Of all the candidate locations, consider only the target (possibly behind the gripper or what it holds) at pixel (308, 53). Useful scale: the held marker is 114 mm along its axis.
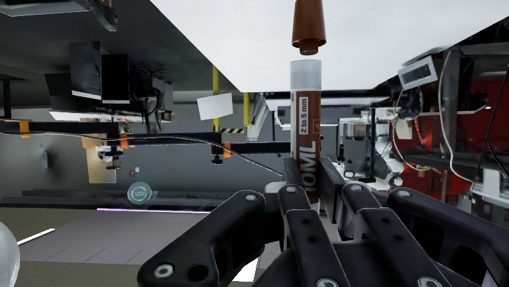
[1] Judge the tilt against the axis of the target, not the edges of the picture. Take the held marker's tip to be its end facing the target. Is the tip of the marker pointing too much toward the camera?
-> Yes
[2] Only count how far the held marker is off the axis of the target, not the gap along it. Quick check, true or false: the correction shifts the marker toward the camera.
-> True
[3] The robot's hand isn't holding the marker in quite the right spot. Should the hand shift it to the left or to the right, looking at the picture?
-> It should shift it to the right.
